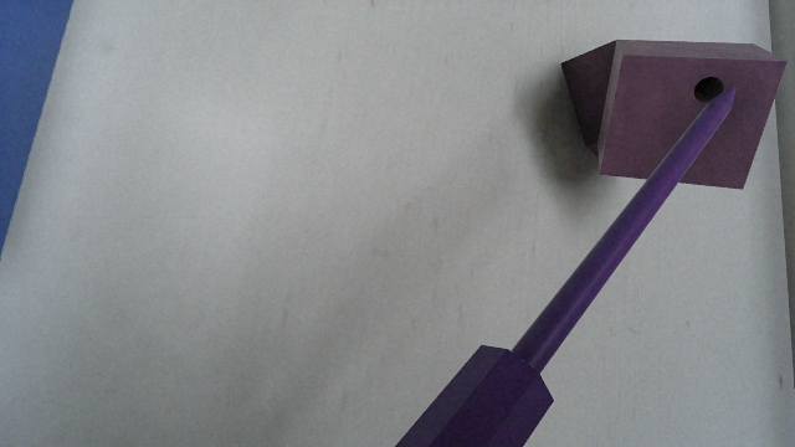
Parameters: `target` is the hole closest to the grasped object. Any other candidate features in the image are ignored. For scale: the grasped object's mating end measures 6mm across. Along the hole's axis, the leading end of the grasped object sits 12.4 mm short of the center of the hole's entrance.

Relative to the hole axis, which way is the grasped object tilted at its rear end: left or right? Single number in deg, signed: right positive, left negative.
-23
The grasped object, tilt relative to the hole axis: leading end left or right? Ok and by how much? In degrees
23° right
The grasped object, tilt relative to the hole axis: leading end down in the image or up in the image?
up
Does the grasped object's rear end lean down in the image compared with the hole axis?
yes
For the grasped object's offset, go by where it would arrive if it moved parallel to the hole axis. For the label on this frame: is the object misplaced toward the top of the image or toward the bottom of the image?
Top
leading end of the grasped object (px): [732, 89]
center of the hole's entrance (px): [708, 89]
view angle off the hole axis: 17°
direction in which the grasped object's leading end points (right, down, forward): [0.66, -0.54, 0.52]
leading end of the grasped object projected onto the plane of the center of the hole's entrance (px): [723, 80]
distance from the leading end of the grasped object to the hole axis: 4.5 mm
